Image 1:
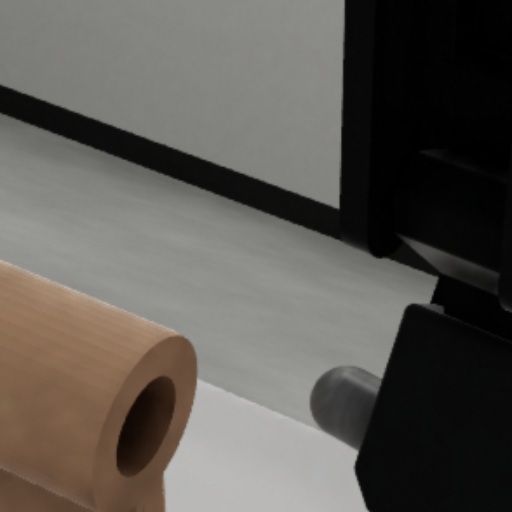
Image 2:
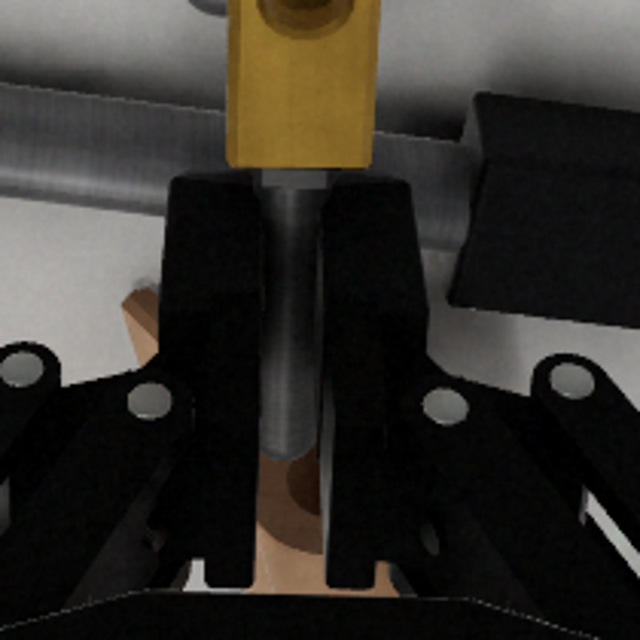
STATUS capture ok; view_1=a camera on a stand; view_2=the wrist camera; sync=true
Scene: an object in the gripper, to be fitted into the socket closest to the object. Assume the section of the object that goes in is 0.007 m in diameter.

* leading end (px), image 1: (319, 387)
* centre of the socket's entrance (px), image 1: (146, 426)
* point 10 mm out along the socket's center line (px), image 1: (232, 464)
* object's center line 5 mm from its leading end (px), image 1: (358, 408)
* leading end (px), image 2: (282, 449)
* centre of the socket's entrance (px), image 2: (339, 473)
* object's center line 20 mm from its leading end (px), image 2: (288, 280)
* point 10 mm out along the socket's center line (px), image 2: (320, 402)
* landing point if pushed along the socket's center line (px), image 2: (312, 558)
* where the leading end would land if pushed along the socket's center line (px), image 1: (188, 333)
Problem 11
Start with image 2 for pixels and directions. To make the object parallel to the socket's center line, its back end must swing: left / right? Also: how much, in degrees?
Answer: 13° left
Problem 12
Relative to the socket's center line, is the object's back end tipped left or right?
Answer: right
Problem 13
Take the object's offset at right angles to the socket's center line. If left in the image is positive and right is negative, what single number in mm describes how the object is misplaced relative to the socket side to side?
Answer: +4.8 mm
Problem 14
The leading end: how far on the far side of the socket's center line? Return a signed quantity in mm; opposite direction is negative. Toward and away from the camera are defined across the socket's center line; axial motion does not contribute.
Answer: -9.0
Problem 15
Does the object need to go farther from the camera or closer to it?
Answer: Farther from the camera, by 9.0 mm.
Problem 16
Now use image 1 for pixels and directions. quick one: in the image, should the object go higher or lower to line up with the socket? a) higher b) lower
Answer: b
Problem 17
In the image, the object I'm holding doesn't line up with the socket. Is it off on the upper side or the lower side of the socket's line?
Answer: upper
